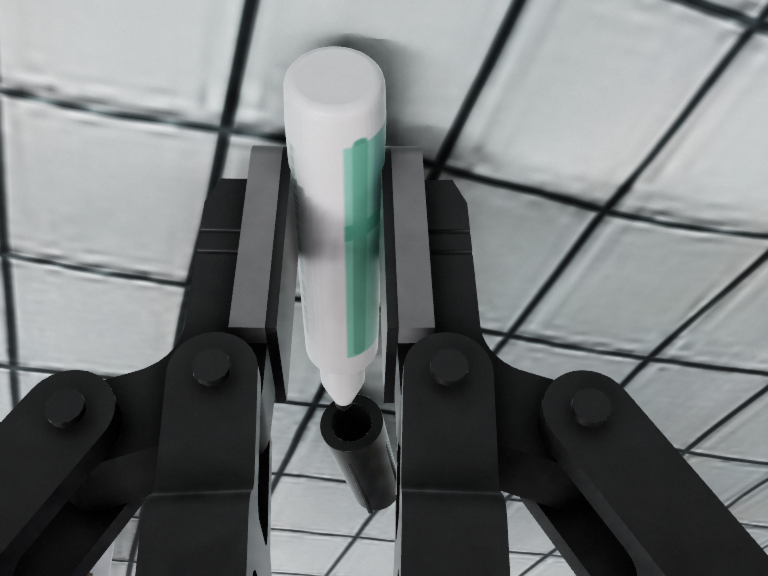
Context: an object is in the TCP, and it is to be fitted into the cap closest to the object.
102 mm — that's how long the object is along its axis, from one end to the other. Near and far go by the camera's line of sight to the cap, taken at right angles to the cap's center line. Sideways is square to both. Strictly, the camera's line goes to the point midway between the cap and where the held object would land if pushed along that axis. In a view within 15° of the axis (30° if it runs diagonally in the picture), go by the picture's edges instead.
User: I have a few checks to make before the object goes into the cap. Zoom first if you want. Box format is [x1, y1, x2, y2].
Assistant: [280, 340, 420, 480]
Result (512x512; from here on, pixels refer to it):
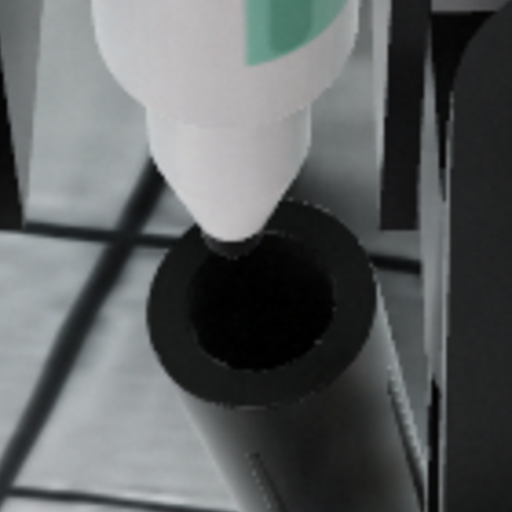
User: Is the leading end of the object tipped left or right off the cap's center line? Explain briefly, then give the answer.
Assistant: Leading end at [232, 230]
20 mm back along its center line: [228, 77]
If it were straight, that would be at [172, 75]
The difference has a component of 51.2 px right
At about 16.69 px/mm, that's 51.2 / 16.69 = 3.1 mm
Its back end leans asin(3.1 / 20) = 9° that way, so its leading end points left
Final answer: Left
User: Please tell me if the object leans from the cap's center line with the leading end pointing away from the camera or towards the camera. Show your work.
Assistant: Leading end at [232, 230]
20 mm back along its center line: [228, 77]
If it were straight, that would be at [172, 75]
The difference has a component of 20.7 px towards the camera
At about 14.03 px/mm, that's 20.7 / 14.03 = 1.5 mm
Its back end leans asin(1.5 / 20) = 4° that way, so its leading end points away from the camera
Final answer: Away
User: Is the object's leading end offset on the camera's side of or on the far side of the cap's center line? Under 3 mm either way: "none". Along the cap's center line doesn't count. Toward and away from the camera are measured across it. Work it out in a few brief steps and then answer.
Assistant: Leading end at [232, 230], cap at [260, 300]
Gap along the axis ≈ 9.9 mm
Pushed straight in, it lands at [259, 298]
Its miss has a component of 1.5 px away from the camera
Scale that way ≈ 13.09 px/mm
Offset = 1.5 / 13.09 = 0.1 mm
Final answer: none
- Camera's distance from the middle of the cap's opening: 22.2 cm
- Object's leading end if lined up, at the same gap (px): [233, 231]
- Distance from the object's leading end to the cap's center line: 0.1 mm
